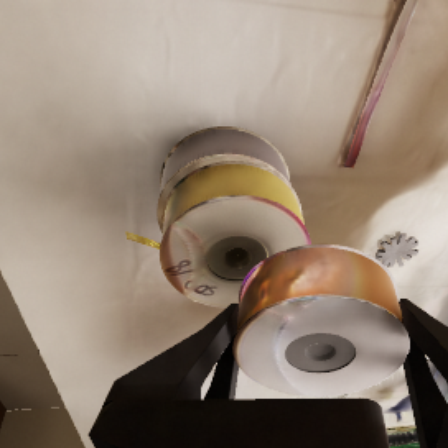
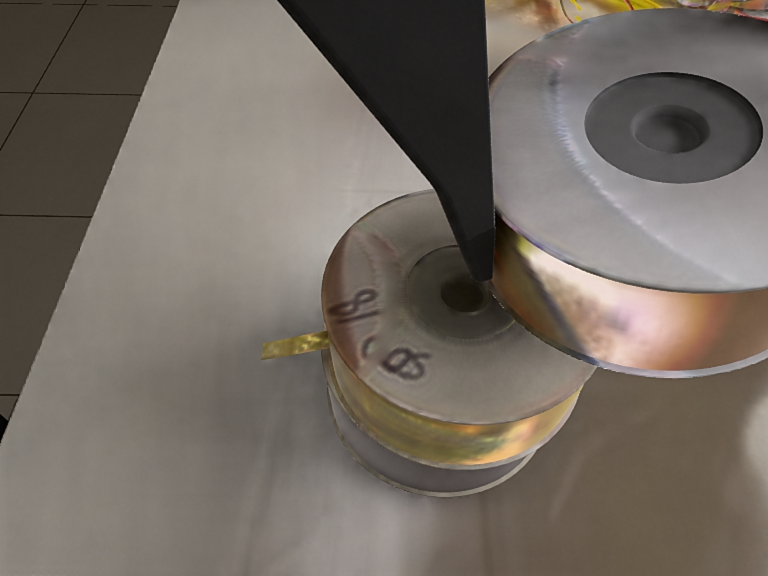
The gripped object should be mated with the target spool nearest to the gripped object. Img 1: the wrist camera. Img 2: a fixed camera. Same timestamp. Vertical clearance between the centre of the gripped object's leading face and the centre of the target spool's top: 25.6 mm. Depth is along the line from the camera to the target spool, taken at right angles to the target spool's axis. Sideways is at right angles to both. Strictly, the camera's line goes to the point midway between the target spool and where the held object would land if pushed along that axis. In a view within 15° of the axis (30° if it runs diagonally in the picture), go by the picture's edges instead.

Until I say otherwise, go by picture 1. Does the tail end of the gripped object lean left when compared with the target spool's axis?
yes
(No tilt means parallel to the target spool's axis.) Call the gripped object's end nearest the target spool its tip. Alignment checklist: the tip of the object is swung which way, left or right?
right
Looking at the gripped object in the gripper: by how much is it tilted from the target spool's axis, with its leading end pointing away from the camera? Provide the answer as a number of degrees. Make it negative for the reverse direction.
1.3
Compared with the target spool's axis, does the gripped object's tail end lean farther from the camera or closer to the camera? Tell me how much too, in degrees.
1.3° closer
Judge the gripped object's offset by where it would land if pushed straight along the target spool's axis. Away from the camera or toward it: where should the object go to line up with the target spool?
Toward it
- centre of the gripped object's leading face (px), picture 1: (317, 303)
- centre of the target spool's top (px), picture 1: (237, 259)
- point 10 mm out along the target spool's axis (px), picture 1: (239, 274)
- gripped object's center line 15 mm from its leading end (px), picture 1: (318, 331)
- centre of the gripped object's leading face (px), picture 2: (642, 226)
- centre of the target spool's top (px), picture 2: (465, 289)
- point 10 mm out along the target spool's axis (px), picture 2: (470, 262)
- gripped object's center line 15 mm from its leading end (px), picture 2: (657, 173)
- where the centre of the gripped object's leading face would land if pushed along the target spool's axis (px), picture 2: (605, 299)
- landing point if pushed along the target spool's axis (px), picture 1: (306, 263)
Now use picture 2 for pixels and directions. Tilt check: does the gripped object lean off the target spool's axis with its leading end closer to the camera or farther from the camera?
farther
